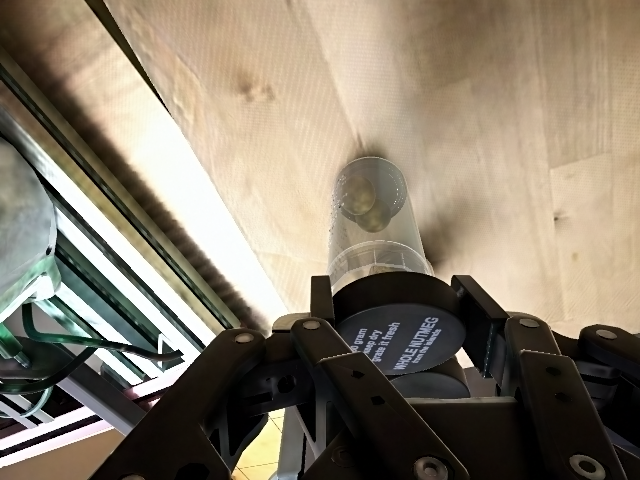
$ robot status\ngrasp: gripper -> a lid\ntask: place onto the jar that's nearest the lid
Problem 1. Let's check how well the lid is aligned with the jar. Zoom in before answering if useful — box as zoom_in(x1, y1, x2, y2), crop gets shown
zoom_in(280, 200, 480, 400)
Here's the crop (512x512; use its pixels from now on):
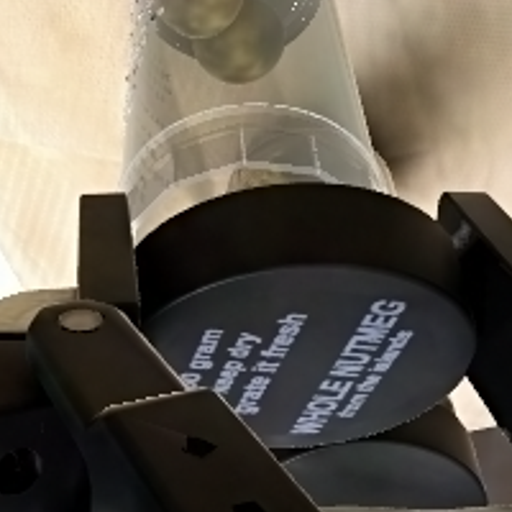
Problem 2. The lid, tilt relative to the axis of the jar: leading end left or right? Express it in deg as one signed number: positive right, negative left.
-1
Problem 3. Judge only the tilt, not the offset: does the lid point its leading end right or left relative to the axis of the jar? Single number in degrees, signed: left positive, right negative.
1
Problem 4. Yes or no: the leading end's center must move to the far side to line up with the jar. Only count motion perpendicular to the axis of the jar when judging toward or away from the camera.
Yes
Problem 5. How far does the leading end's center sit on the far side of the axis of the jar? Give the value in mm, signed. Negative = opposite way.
-7
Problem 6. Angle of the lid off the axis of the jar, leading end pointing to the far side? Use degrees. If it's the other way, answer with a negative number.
-12
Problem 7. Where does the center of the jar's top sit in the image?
(256, 269)
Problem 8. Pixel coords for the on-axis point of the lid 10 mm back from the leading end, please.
(294, 347)
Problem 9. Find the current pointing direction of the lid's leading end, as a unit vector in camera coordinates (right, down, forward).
[0.00, -0.73, 0.69]
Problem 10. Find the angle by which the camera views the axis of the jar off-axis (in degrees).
43
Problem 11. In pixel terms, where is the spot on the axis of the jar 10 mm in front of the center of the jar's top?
(261, 314)
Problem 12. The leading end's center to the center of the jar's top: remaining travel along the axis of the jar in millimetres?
12 mm
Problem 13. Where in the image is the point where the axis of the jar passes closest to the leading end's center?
(262, 322)
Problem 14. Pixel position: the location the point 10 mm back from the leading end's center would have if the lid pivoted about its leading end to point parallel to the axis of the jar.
(292, 338)
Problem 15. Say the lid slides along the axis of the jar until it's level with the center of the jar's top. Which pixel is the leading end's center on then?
(278, 235)
